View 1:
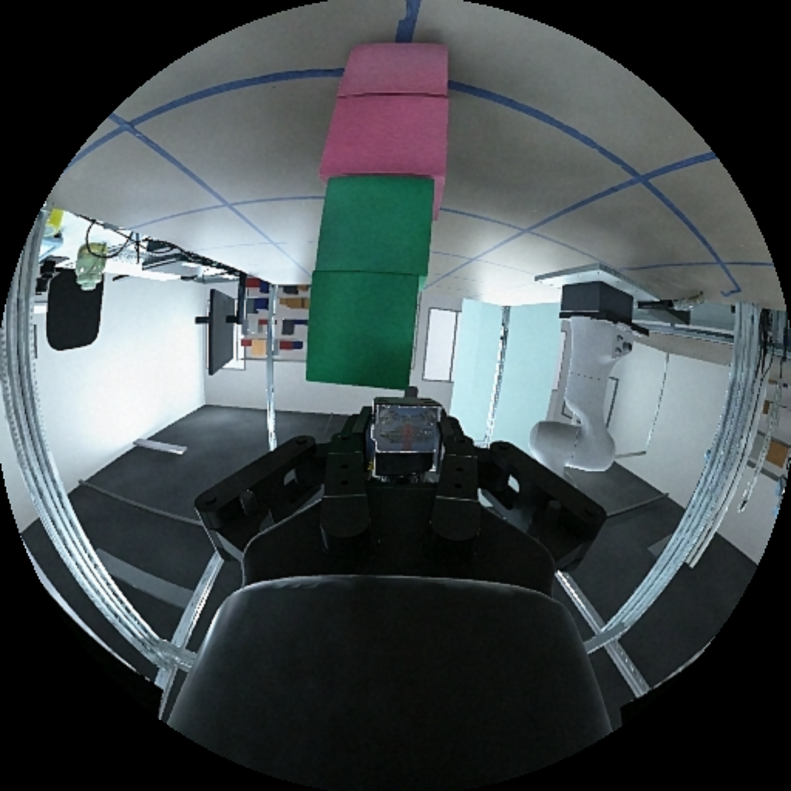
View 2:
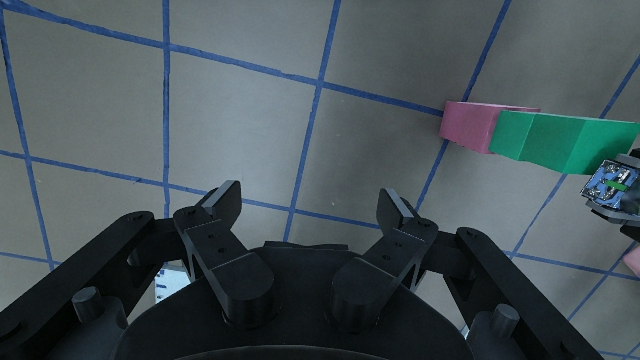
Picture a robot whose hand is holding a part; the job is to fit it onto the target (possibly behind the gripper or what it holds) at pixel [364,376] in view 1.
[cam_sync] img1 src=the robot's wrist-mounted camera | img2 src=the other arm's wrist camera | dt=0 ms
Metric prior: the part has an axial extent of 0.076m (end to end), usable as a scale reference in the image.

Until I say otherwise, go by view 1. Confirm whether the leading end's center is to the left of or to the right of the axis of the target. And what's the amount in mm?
22.8 mm right

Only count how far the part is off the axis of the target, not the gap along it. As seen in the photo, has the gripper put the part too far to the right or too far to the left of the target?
It has put it too far to the right.

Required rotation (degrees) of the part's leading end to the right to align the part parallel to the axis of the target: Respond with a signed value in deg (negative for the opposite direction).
3

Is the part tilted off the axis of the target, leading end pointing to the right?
No

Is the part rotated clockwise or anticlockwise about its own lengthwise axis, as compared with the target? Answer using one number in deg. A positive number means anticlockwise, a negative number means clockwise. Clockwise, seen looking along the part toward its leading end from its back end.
-8

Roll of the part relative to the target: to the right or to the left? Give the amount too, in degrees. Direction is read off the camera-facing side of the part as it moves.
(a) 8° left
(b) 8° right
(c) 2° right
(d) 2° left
b

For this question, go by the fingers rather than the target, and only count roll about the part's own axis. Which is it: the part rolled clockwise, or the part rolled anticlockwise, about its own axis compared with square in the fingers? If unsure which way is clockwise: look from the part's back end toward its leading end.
Clockwise

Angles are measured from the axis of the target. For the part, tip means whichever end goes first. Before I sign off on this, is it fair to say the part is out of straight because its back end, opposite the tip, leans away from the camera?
No

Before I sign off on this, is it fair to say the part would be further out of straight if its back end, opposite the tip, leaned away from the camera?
No

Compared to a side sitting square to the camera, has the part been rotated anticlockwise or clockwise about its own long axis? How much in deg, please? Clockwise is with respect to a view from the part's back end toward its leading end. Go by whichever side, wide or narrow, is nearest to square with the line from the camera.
8° clockwise

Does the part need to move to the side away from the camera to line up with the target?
Yes

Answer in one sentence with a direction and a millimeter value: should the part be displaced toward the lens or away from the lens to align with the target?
It should be displaced 1.5 mm away from the lens.
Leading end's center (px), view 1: (406, 400)
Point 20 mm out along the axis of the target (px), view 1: (362, 413)
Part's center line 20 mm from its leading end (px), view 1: (404, 436)
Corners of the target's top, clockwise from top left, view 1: (304, 381), (334, 366), (410, 373), (409, 391)
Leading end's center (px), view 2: (602, 178)
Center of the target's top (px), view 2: (601, 149)
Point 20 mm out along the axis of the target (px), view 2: (630, 155)
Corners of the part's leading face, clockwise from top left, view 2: (604, 157), (628, 162), (600, 198), (577, 194)
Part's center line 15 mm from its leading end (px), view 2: (624, 186)
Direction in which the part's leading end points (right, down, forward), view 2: [-0.12, -0.42, 0.90]
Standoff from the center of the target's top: 10.6 mm
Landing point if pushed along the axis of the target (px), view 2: (589, 174)
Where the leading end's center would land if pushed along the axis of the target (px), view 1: (408, 380)
